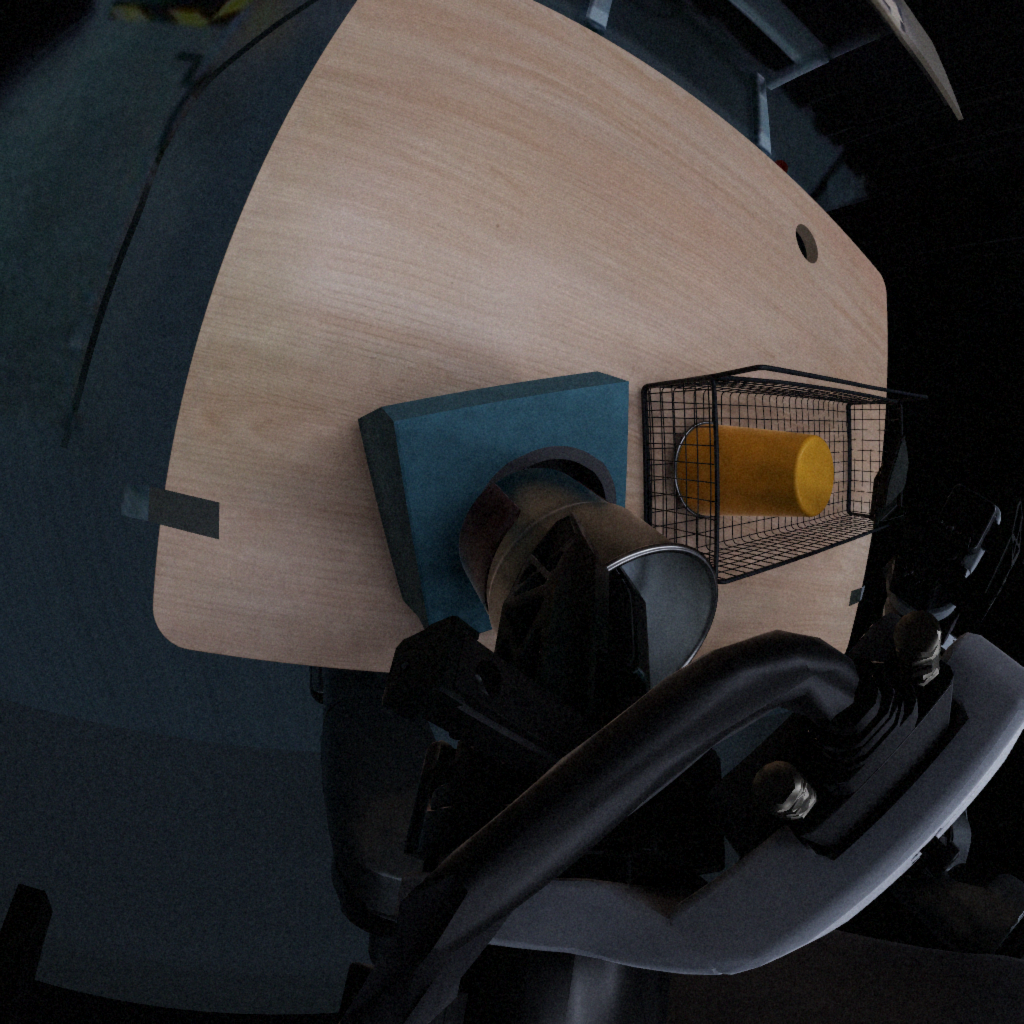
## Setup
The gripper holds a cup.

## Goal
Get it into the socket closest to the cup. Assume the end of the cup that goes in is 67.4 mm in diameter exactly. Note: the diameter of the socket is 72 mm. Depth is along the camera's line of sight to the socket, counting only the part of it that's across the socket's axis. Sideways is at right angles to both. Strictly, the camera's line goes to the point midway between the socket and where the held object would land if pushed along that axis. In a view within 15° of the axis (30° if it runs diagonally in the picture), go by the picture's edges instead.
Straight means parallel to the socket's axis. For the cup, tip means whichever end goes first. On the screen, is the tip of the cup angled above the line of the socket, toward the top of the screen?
Yes
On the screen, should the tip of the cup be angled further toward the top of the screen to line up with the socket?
No
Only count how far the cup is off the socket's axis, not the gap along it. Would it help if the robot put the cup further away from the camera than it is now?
Yes
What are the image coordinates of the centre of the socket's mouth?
[547, 524]
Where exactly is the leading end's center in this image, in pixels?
[526, 532]
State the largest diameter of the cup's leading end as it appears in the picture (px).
143 px
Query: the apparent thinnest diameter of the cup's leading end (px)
112 px
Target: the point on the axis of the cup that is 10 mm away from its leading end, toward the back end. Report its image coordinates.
[535, 542]
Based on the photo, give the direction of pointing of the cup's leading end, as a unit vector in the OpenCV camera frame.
[-0.39, -0.43, 0.82]
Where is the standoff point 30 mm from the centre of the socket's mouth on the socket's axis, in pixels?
[577, 551]
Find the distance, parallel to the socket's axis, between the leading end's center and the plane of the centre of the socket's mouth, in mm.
19 mm
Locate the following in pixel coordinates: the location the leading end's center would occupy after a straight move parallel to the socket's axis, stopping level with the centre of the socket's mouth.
[509, 515]
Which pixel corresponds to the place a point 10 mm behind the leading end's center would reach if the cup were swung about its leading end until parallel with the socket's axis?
[536, 542]
